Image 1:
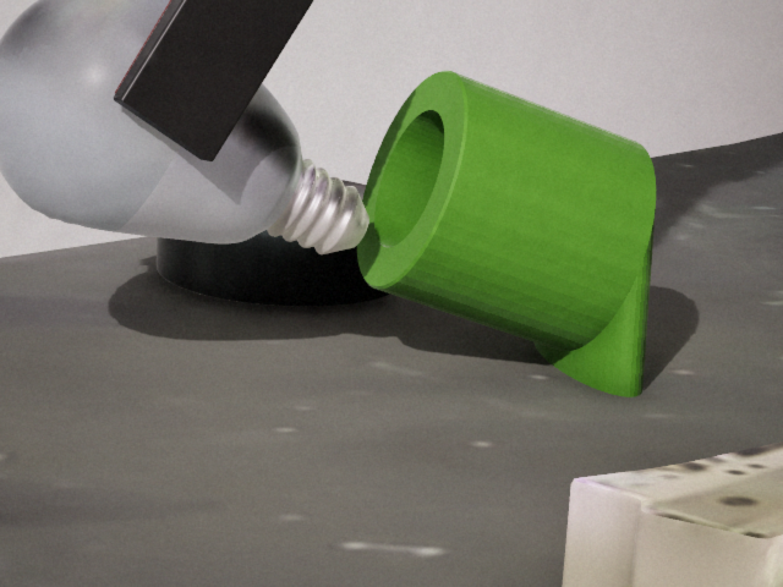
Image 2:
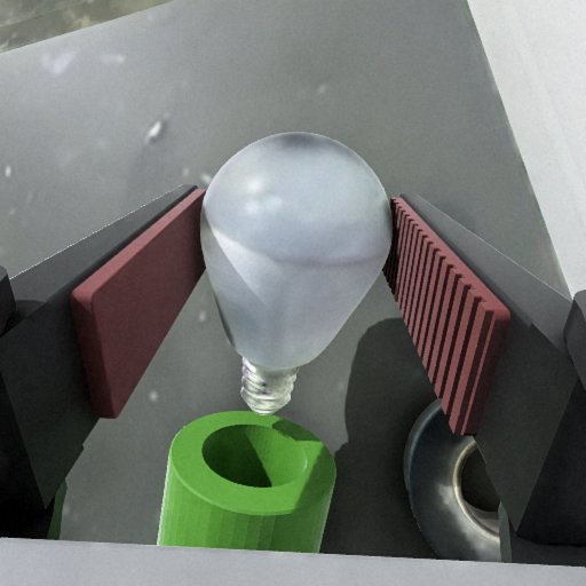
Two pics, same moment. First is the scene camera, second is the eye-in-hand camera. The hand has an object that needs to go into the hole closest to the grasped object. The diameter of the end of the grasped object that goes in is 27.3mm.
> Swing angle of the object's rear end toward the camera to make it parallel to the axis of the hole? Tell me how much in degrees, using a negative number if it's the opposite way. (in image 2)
-8

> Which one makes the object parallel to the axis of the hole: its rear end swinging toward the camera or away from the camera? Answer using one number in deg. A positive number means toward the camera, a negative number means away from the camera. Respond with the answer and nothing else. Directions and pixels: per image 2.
-8

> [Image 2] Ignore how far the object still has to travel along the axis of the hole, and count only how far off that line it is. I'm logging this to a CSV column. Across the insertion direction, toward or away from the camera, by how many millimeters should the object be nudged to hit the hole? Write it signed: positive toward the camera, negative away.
14.5

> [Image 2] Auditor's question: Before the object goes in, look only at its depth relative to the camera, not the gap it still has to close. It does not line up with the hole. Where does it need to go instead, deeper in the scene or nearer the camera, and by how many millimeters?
Nearer the camera, 14.5 mm
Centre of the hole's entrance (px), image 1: (408, 178)
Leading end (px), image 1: (363, 233)
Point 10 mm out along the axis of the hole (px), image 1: (367, 163)
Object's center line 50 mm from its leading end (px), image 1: (161, 130)
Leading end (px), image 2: (262, 410)
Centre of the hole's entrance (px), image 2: (255, 452)
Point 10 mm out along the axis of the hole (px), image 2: (260, 422)
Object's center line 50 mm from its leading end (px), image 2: (287, 268)
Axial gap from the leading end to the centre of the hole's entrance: 6.1 mm
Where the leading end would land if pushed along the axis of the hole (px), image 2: (259, 427)
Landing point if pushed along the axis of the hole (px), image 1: (388, 242)

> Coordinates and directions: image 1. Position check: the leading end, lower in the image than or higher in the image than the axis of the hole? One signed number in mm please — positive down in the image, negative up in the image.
14.5
